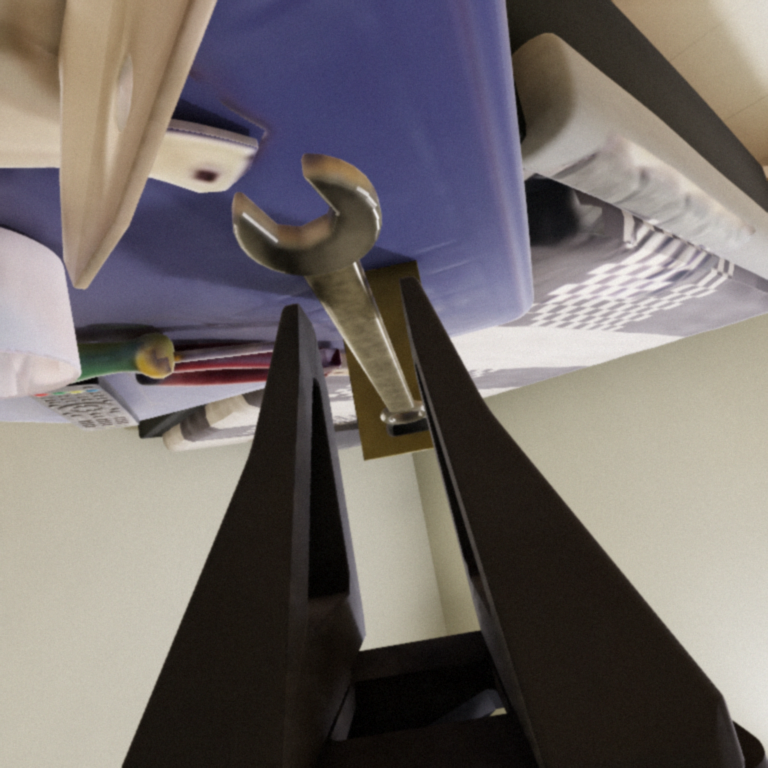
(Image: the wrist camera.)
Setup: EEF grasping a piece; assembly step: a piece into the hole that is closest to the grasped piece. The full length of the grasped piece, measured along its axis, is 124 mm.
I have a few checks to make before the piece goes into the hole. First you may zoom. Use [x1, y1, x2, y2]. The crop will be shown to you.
[370, 360, 470, 460]
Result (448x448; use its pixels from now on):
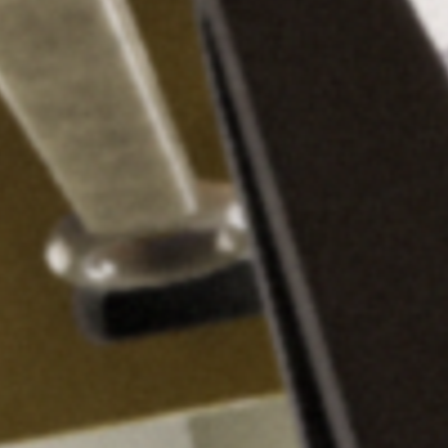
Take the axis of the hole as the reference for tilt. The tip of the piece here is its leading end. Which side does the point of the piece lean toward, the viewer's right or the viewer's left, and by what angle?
The viewer's right, 4.5°
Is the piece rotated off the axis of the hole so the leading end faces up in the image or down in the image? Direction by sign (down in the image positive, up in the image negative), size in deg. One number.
11.2
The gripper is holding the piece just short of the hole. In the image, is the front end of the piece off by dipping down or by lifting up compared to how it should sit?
down
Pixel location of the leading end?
(171, 266)
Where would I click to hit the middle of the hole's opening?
(188, 287)
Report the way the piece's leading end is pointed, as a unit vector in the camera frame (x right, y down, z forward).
[0.18, 0.34, 0.92]
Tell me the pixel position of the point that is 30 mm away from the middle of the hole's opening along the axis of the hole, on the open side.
(171, 266)
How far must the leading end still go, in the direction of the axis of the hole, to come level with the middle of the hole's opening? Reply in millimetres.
Unclear when looking along the axis: about 19 to 41 mm. A side view would settle it.
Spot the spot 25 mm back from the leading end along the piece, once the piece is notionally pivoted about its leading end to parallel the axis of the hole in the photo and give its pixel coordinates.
(152, 241)
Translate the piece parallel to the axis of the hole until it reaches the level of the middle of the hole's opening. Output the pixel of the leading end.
(189, 289)
